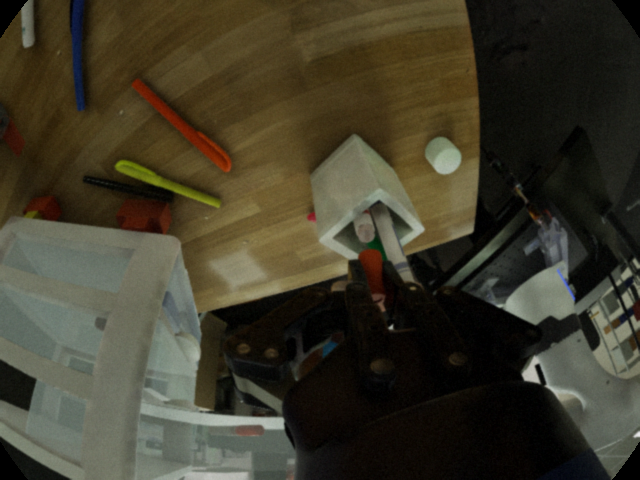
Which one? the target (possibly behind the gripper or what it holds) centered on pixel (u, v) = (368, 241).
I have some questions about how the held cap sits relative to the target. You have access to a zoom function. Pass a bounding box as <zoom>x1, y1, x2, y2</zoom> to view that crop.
<zoom>320, 210, 420, 310</zoom>
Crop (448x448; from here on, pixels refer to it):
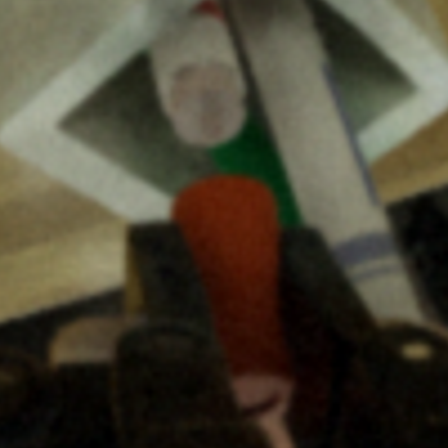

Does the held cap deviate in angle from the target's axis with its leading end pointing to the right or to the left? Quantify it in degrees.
6° right

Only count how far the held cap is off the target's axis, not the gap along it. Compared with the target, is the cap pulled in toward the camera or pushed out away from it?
Pulled in

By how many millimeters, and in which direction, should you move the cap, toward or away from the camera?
2.8 mm away from the camera
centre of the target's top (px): (215,140)
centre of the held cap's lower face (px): (222,208)
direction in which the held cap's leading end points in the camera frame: [0.02, -0.73, 0.68]
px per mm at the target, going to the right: 6.3
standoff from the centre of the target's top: 15.6 mm
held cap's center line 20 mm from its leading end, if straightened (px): (252,318)
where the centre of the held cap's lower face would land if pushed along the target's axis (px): (201,132)
